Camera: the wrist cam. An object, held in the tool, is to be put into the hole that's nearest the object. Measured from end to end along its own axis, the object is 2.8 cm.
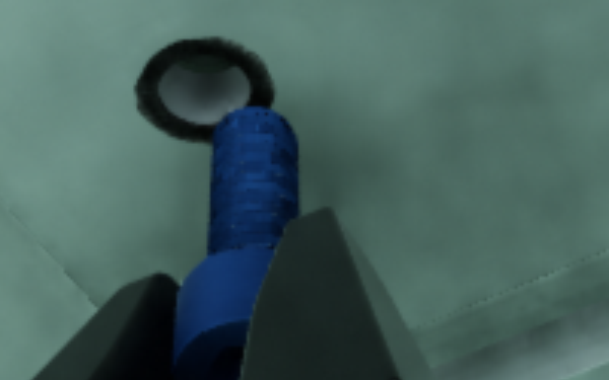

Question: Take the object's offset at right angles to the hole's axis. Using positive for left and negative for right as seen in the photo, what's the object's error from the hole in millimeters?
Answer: -5 mm
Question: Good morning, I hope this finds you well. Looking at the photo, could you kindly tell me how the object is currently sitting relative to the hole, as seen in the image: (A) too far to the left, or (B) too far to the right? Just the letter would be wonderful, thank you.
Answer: B
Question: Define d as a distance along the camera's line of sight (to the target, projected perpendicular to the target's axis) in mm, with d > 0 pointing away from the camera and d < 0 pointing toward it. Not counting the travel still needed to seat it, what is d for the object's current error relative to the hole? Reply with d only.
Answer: 2
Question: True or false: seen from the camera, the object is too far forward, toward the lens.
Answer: False
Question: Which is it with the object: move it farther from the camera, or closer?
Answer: Move it closer to the camera, 2 mm.
